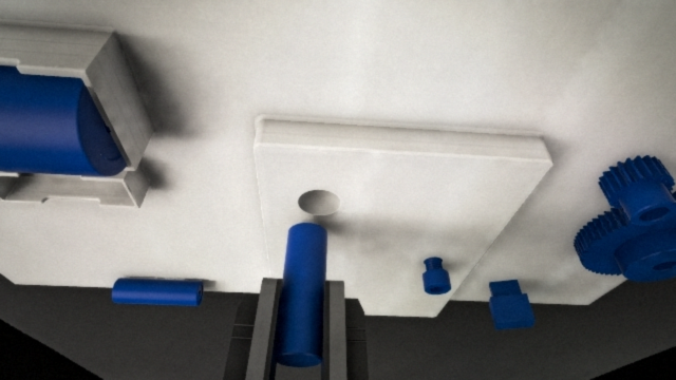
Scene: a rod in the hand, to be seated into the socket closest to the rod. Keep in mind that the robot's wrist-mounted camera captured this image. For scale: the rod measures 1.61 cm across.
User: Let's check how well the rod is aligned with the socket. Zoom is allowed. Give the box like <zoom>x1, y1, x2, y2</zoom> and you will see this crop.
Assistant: <zoom>210, 120, 470, 380</zoom>
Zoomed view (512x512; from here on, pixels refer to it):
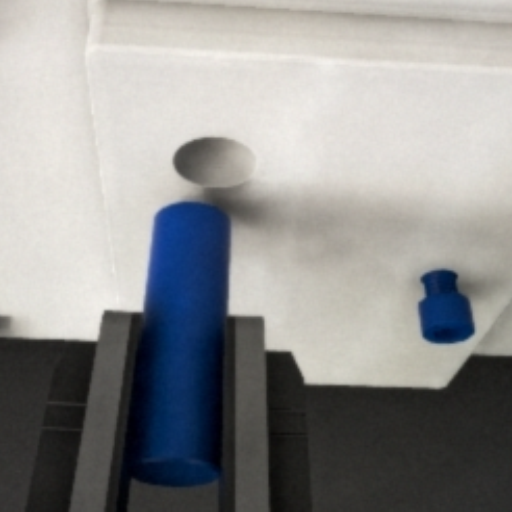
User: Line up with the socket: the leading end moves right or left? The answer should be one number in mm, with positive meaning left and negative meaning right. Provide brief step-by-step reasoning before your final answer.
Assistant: Leading end at (192,221), socket at (215,163)
Gap along the axis ≈ 7.6 mm
Pushed straight in, it lands at (194,191)
Its miss has a component of 19.1 px left
Scale that way ≈ 4.82 px/mm
Offset = 19.1 / 4.82 = 4.0 mm
So: -4.0
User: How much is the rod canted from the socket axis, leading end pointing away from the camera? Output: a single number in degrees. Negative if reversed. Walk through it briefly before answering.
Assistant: Leading end at (192,221)
30 mm back along its center line: (181,362)
If it were straight, that would be at (183,362)
The difference has a component of 0.3 px closer to the camera
At about 2.16 px/mm, that's 0.3 / 2.16 = 0.1 mm
Its tail end leans asin(0.1 / 30) = 0° that way
So: 0
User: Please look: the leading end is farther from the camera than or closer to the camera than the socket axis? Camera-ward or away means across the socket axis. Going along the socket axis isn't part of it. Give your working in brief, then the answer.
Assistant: Leading end at (192,221), socket at (215,163)
Gap along the axis ≈ 7.6 mm
Pushed straight in, it lands at (194,191)
Its miss has a component of 28.9 px farther from the camera
Scale that way ≈ 2.81 px/mm
Offset = 28.9 / 2.81 = 10.3 mm
So: farther
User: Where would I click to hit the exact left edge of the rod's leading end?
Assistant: (153,219)
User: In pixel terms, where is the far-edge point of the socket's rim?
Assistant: (213,187)
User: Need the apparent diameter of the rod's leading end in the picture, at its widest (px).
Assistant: 78 px
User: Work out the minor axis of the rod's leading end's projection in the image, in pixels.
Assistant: 42 px
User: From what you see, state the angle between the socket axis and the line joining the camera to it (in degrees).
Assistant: 53°
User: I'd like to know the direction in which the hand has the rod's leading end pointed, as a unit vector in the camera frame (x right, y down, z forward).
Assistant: [0.02, -0.78, 0.63]
